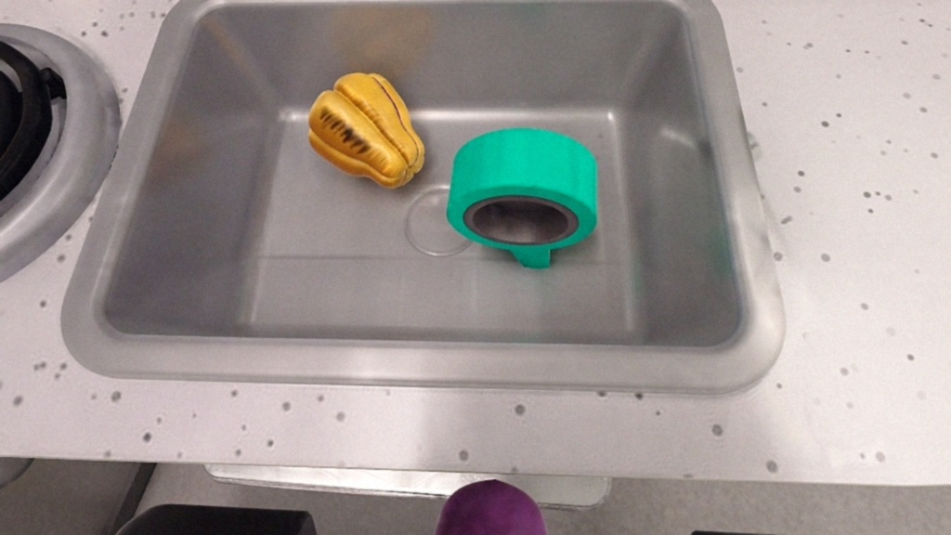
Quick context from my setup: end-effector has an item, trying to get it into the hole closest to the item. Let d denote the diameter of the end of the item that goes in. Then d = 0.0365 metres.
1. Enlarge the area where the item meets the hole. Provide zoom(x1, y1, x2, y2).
zoom(290, 95, 730, 535)
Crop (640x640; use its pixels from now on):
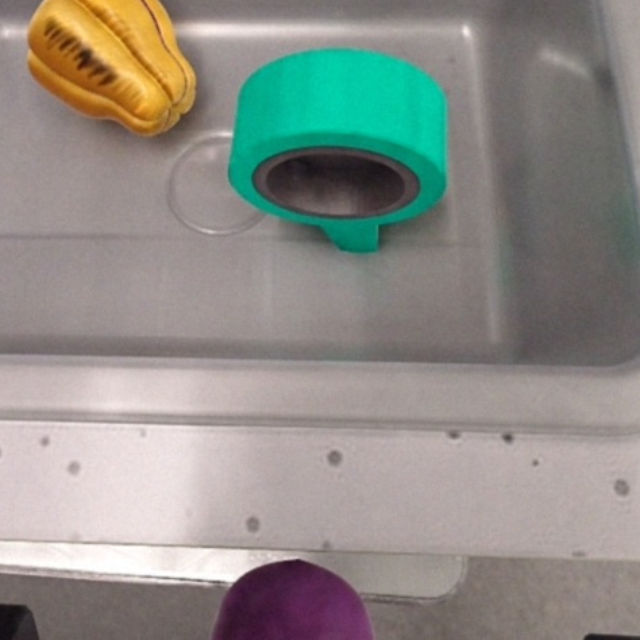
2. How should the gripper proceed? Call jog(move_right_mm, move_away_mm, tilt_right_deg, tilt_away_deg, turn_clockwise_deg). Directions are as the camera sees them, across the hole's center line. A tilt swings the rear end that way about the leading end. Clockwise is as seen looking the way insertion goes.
jog(2.2, 0.7, -1, 0, 0)
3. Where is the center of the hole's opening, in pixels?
(334, 187)
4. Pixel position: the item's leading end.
(298, 558)
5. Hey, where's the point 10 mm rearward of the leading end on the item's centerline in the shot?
(295, 607)
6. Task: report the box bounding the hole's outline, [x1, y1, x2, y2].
[265, 153, 405, 214]
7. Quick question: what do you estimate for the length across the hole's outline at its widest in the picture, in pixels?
140 px
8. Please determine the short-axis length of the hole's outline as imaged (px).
60 px
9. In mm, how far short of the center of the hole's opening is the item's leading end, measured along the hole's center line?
95.5 mm
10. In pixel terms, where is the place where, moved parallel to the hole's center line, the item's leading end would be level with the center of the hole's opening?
(326, 185)
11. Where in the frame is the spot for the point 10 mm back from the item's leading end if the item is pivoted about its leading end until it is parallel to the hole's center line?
(294, 607)
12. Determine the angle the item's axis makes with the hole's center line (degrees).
1 degree
